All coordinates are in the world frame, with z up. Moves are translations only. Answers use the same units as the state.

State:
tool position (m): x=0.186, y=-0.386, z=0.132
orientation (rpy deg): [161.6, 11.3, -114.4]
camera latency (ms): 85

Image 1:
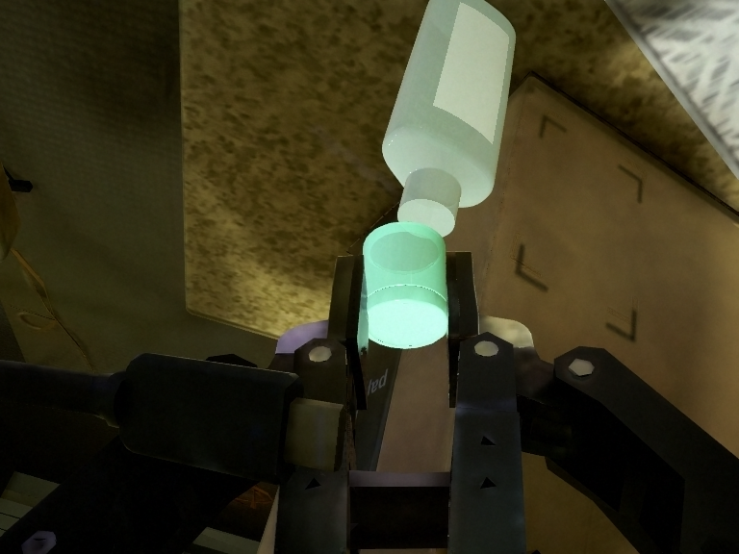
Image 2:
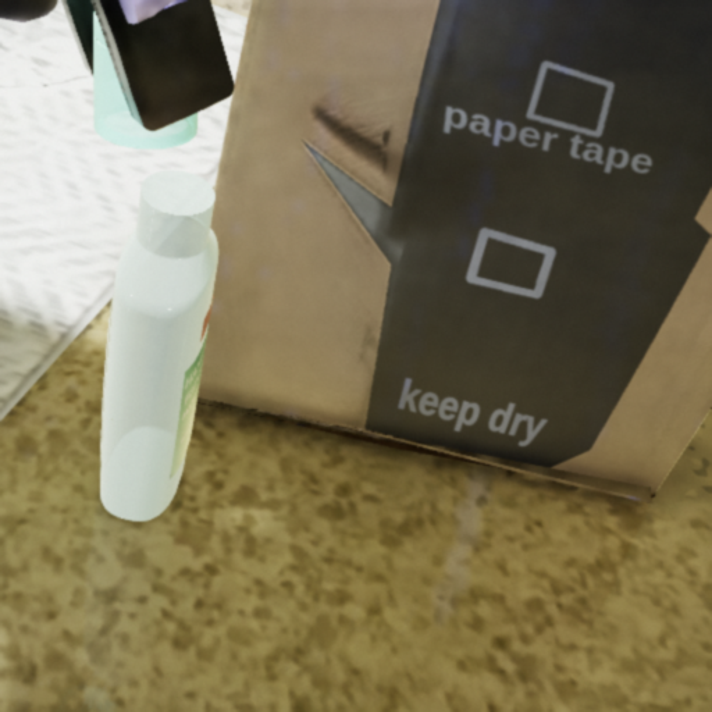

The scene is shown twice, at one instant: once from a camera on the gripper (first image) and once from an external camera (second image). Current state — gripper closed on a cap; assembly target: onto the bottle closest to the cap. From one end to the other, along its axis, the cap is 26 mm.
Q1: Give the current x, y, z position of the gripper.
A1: x=0.186, y=-0.386, z=0.132
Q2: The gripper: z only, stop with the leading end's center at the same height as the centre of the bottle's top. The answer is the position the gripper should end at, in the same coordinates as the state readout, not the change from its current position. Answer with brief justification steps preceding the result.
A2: Now at x=0.186, y=-0.386, z=0.132
Move by x=0.000, y=0.000, z=-0.021
x: 0.186 + 0.000 = 0.186
y: -0.386 + 0.000 = -0.386
z: 0.132 - 0.021 = 0.111
Final answer: x=0.186, y=-0.386, z=0.111
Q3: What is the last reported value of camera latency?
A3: 85 ms
